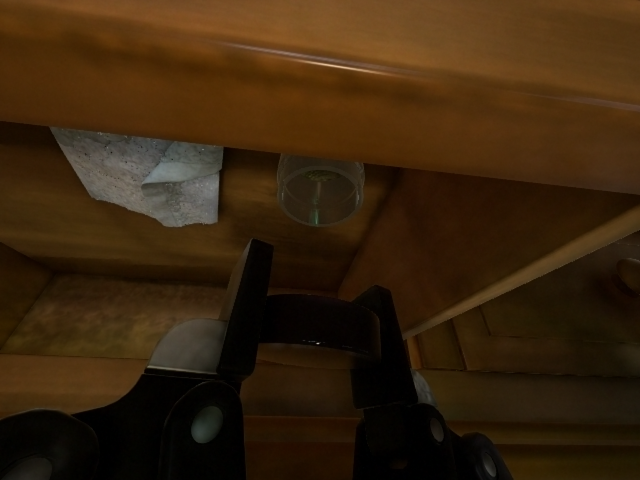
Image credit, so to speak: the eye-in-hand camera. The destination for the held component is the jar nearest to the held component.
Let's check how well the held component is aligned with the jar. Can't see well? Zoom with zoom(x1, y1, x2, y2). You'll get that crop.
zoom(150, 110, 450, 410)
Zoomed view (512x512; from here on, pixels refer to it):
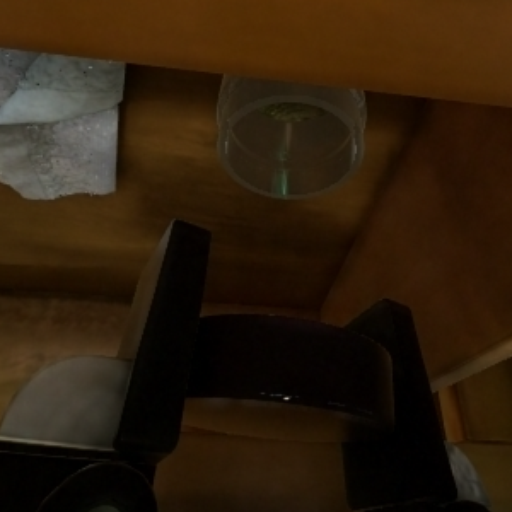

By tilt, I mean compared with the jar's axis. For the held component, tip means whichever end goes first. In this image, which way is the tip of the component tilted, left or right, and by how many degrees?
Right, 3.5 degrees

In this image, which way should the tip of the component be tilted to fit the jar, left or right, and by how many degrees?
Left, 3.5 degrees

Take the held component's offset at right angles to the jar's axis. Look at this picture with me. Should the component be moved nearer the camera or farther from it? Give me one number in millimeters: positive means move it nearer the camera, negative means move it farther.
+3.8 mm

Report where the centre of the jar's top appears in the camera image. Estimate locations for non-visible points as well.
(290, 155)

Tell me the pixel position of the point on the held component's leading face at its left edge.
(165, 346)

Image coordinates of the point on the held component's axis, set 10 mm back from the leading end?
(270, 411)

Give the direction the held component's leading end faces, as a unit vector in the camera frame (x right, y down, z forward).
[0.08, -0.82, 0.57]

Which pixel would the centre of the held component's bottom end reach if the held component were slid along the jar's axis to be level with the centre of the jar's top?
(284, 165)

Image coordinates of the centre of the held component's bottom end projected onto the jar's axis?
(284, 351)

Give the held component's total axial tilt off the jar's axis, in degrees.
3.5°
